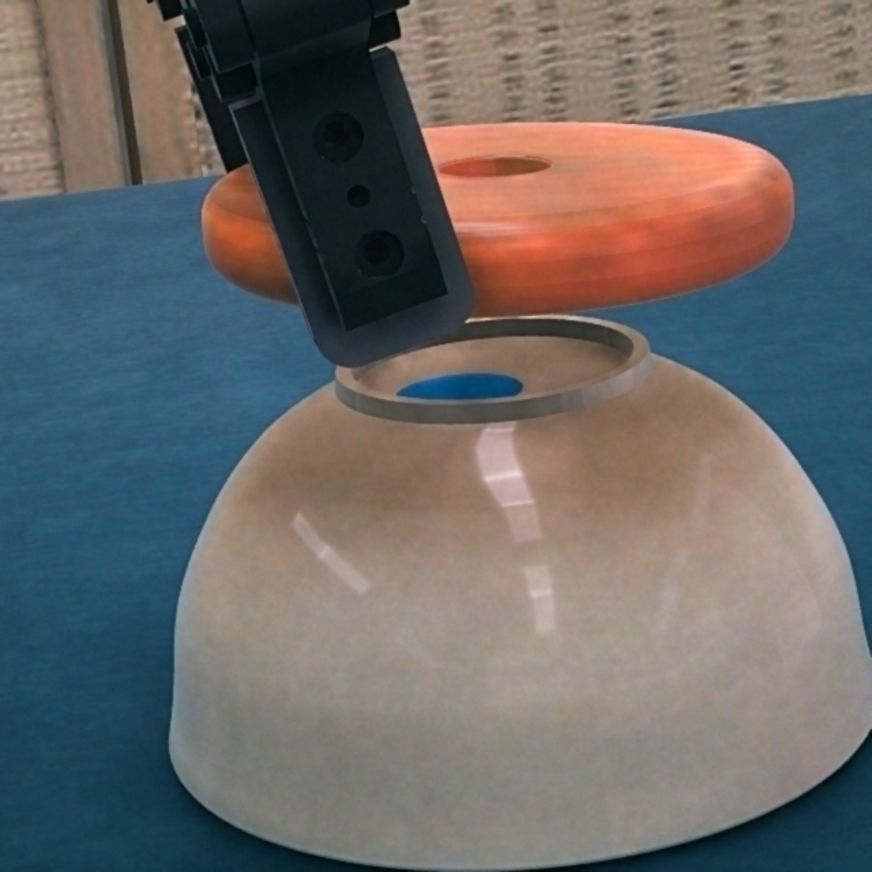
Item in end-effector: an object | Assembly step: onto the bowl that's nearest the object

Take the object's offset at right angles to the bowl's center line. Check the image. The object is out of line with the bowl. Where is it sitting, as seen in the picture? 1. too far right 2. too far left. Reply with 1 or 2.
1

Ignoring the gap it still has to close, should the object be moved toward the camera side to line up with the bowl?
No

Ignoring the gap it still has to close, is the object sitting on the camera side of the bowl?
Yes

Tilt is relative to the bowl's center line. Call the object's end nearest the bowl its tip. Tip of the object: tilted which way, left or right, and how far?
2° to the left

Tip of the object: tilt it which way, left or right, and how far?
2° to the right
